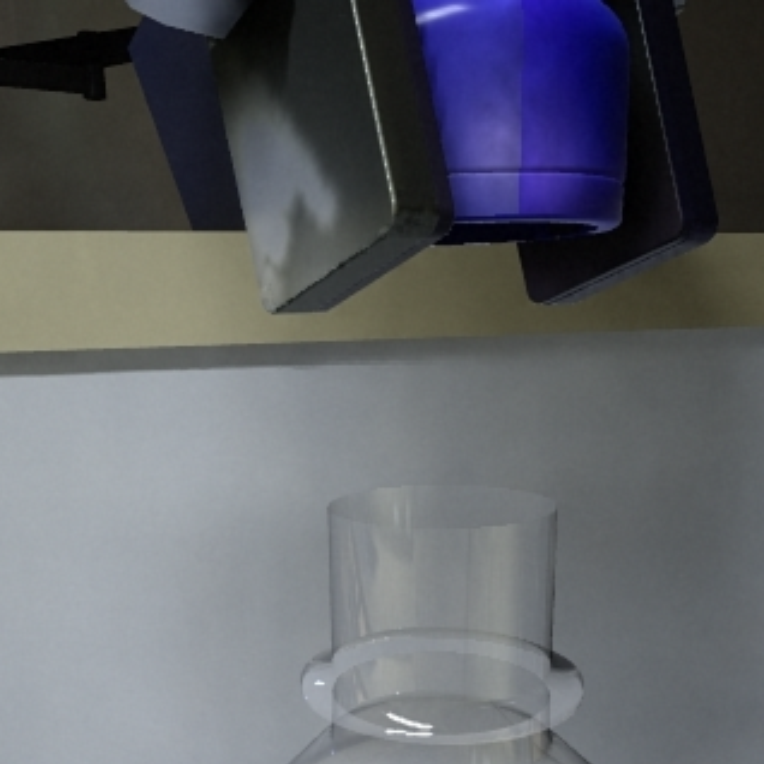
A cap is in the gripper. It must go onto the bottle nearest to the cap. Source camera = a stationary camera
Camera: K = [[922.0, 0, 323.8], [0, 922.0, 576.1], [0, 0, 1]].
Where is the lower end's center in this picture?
[463, 235]
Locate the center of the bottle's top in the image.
[439, 660]
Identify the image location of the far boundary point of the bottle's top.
[441, 620]
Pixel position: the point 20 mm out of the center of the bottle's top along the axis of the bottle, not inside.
[440, 491]
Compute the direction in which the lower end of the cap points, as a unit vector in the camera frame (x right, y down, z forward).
[0.03, 0.96, 0.27]
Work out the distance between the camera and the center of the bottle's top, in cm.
11.0 cm
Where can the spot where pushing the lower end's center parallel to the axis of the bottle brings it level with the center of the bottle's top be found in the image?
[458, 664]
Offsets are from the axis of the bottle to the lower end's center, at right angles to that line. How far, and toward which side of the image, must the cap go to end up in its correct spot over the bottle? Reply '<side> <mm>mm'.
left 2mm
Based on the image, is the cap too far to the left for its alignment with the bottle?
No
